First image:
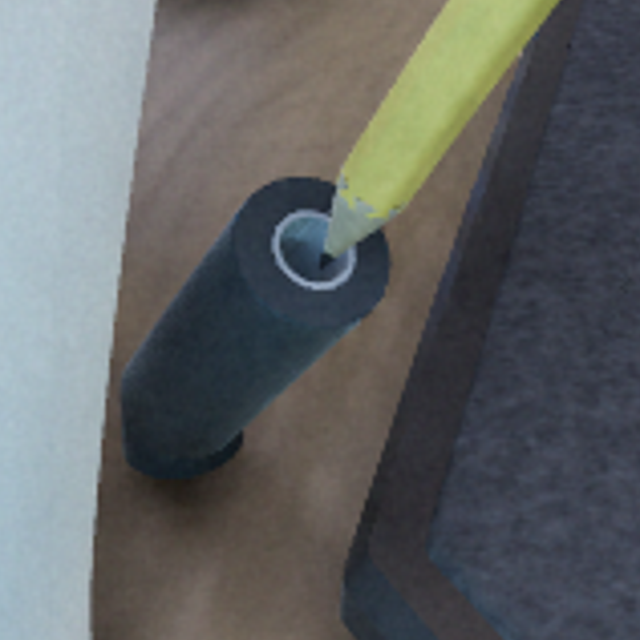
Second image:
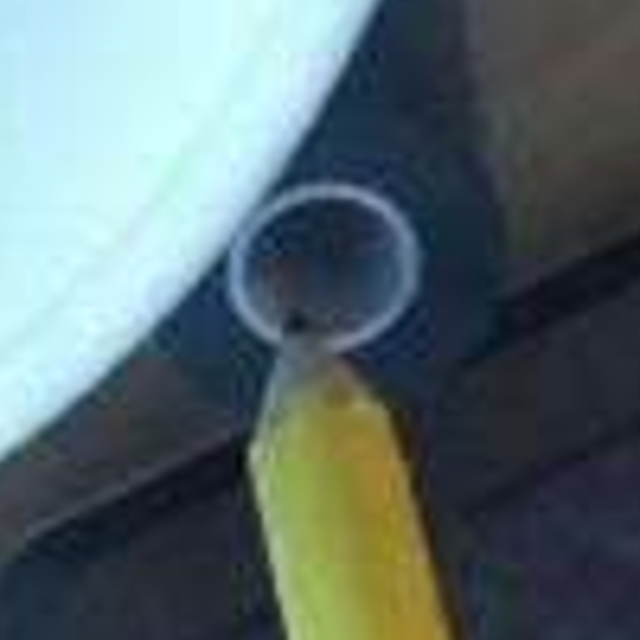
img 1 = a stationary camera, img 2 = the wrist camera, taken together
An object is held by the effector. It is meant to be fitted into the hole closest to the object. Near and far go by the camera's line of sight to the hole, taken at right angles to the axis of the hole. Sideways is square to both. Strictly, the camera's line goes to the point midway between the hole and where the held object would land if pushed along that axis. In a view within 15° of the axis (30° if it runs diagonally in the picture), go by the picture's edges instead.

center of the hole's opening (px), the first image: (314, 249)
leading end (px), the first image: (321, 267)
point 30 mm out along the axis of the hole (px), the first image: (438, 118)
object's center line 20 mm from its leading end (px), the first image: (388, 165)
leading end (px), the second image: (292, 315)
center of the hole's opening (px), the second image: (323, 269)
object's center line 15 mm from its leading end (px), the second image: (323, 446)
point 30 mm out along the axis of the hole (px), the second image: (363, 605)
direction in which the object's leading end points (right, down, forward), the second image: [0.01, -0.61, 0.80]
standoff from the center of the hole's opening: 0.09 cm
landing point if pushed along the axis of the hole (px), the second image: (291, 305)
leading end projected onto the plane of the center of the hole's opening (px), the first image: (318, 270)

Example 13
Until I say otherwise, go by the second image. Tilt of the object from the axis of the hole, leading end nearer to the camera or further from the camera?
further

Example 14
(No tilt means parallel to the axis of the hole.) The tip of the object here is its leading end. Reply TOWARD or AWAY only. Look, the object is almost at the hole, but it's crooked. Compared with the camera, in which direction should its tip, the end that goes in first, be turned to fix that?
TOWARD

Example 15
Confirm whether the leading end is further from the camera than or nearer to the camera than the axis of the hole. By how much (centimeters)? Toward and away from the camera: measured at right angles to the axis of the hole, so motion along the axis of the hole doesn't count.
0.19 cm further

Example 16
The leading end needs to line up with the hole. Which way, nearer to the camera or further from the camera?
nearer

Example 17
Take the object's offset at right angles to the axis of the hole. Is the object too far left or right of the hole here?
left

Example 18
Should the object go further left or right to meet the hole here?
right

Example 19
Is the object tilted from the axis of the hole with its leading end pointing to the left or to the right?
left
